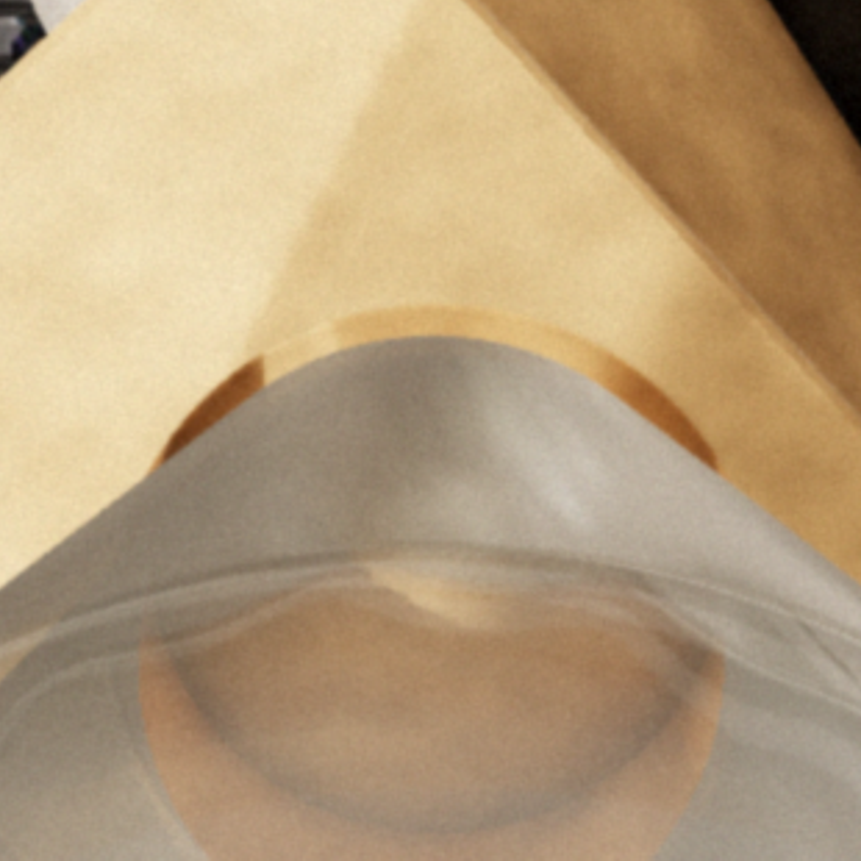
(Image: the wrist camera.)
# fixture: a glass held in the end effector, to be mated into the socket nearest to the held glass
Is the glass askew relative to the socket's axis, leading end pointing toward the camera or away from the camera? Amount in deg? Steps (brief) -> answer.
If it were straight, the glass would be seen about 22° from end-on
It's seen about 11° from end-on
Its tail end leans 22 - 11 = 11° toward the camera, so its leading end points away from the camera
Final answer: away, 11°
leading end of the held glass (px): (432, 650)
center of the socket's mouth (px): (436, 628)
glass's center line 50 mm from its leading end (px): (431, 784)
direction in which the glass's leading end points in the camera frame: [-0.02, 0.13, 0.99]
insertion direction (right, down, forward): [-0.01, -0.06, 1.00]
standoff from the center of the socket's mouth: 6.1 mm
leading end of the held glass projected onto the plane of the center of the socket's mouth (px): (433, 628)
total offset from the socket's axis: 0.4 mm
